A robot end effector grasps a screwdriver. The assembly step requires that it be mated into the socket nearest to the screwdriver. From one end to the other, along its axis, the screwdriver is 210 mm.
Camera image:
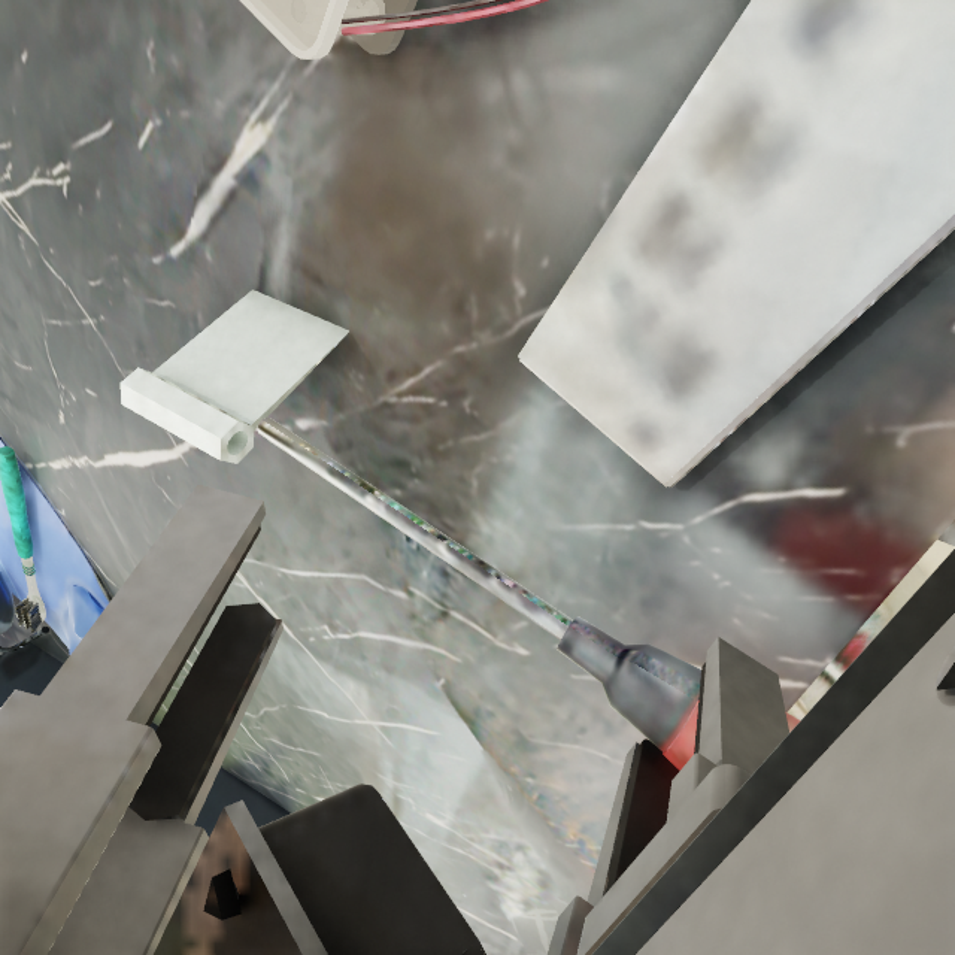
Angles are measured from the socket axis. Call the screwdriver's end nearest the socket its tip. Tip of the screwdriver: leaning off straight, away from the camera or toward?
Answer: Toward
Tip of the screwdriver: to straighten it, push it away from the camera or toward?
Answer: Away
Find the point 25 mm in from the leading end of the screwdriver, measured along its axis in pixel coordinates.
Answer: (330, 471)
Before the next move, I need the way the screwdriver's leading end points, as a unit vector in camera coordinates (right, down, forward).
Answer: [-0.79, -0.51, 0.33]
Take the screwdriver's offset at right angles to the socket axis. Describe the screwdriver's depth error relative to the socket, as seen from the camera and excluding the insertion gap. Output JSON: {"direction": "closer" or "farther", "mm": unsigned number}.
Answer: {"direction": "farther", "mm": 2.9}
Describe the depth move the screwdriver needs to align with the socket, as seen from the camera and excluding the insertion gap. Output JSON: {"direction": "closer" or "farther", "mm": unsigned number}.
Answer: {"direction": "closer", "mm": 2.9}
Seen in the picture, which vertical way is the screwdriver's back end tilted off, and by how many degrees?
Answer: Down, 6°
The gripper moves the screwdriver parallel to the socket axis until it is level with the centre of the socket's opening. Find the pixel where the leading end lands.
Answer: (258, 421)
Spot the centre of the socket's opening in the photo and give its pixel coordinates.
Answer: (237, 443)
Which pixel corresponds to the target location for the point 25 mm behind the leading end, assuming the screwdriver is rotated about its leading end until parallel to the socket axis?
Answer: (333, 461)
